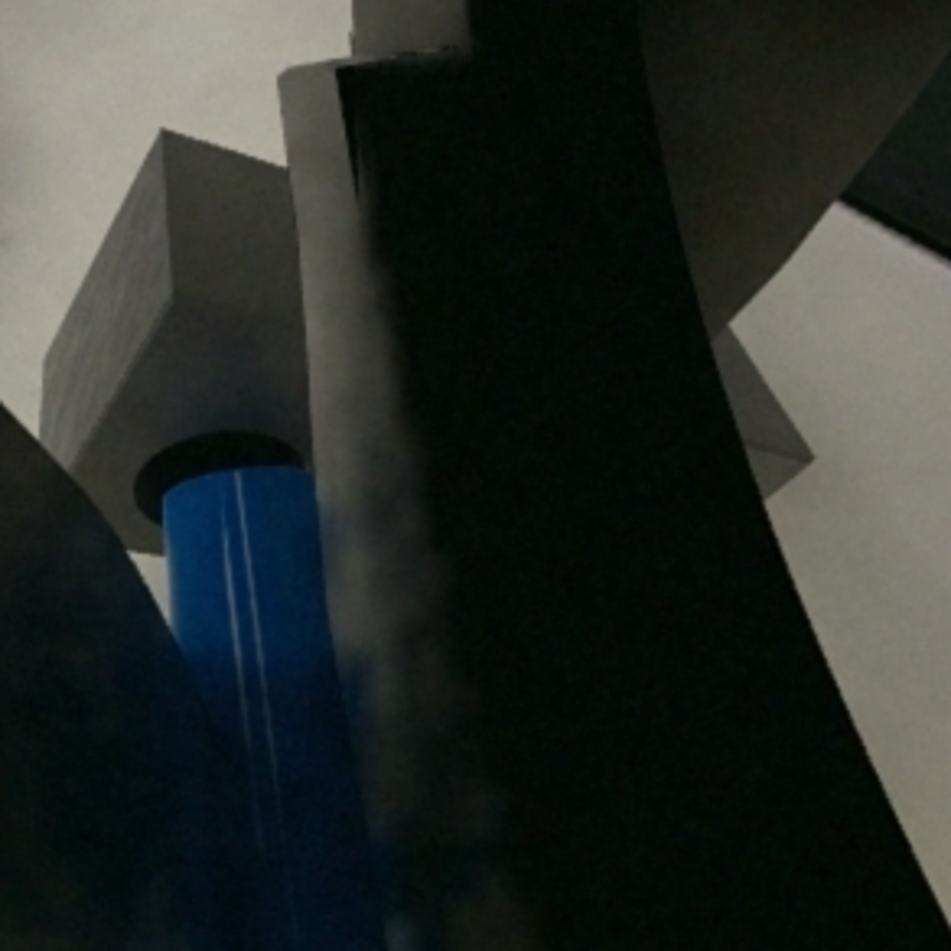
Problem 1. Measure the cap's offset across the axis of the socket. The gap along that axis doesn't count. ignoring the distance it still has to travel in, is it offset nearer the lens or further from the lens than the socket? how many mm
nearer the lens, 2.8 mm
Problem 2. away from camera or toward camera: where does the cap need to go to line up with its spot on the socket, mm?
away from camera, 2.8 mm
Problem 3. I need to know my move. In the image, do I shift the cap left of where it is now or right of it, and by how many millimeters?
Left of it, 1.6 mm
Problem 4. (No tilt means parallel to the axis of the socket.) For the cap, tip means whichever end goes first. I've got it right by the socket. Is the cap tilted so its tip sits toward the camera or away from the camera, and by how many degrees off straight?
Tip toward the camera, 18°
